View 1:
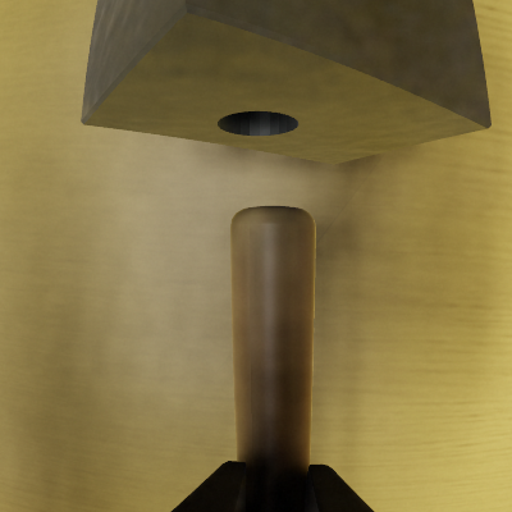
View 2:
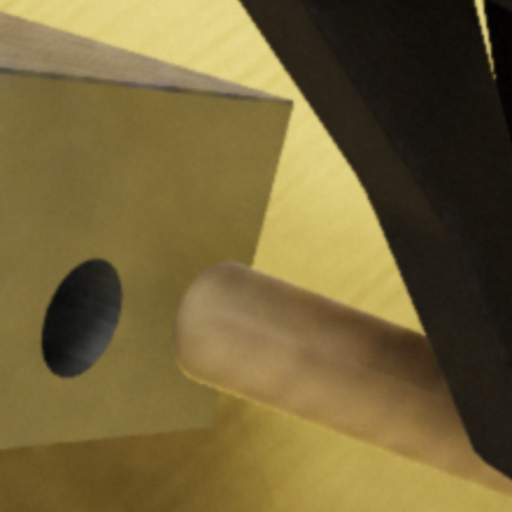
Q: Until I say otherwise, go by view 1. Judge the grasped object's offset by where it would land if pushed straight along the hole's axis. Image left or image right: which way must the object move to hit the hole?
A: Image left
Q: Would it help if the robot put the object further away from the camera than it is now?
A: Yes
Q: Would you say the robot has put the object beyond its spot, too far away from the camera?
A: No
